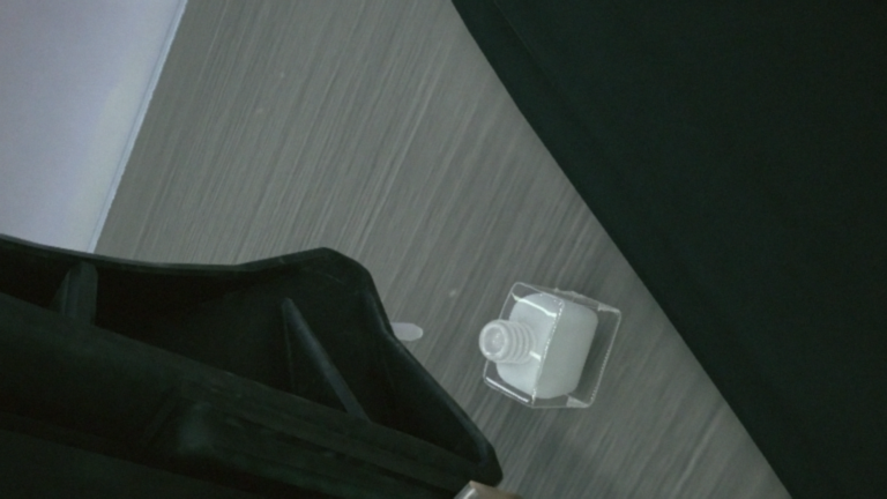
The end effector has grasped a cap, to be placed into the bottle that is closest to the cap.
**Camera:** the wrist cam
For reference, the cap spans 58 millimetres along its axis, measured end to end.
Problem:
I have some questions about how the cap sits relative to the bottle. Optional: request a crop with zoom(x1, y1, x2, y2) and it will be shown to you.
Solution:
zoom(380, 260, 550, 430)
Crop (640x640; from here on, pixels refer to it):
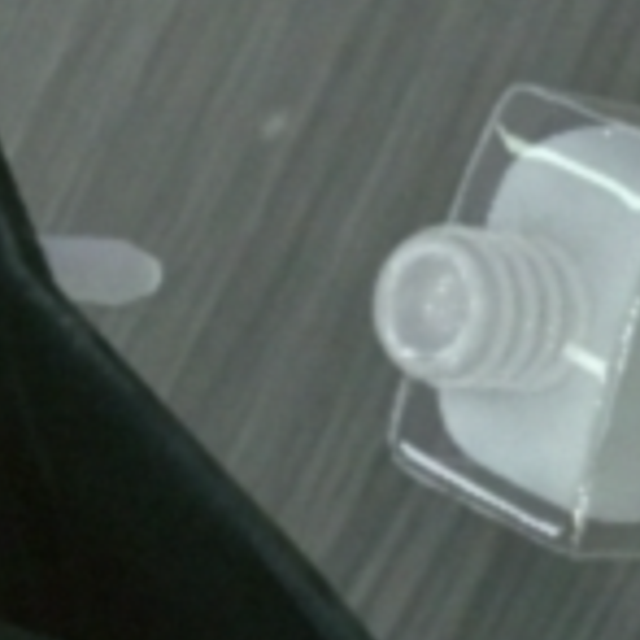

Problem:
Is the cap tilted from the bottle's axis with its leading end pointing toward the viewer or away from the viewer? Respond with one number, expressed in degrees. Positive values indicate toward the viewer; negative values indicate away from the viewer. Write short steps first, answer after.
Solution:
Leading end at [149, 275]
10 mm back along its center line: [48, 265]
If it were straight, that would be at [41, 264]
The difference has a component of 6.4 px toward the viewer
At about 10.53 px/mm, that's 6.4 / 10.53 = 0.6 mm
Its tail end leans asin(0.6 / 10) = 3° that way, so its leading end points away from the viewer
So: -3

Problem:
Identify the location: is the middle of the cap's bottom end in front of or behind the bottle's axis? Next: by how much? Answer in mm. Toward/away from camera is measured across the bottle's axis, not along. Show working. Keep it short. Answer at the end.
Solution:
Leading end at [149, 275], bottle at [424, 303]
Gap along the axis ≈ 25.2 mm
Pushed straight in, it lands at [392, 298]
Its miss has a component of 32.5 px away from the viewer
Scale that way ≈ 10.51 px/mm
Offset = 32.5 / 10.51 = 3.1 mm
So: Behind, 3.1 mm

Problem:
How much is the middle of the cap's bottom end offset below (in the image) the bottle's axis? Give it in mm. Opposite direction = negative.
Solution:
-0.2

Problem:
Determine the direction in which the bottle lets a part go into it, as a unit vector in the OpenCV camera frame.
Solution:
[0.68, 0.14, 0.72]

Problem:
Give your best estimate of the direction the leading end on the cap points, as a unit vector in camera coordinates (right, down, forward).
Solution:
[0.64, 0.14, 0.76]

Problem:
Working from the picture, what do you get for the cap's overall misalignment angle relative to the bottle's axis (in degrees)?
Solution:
3°
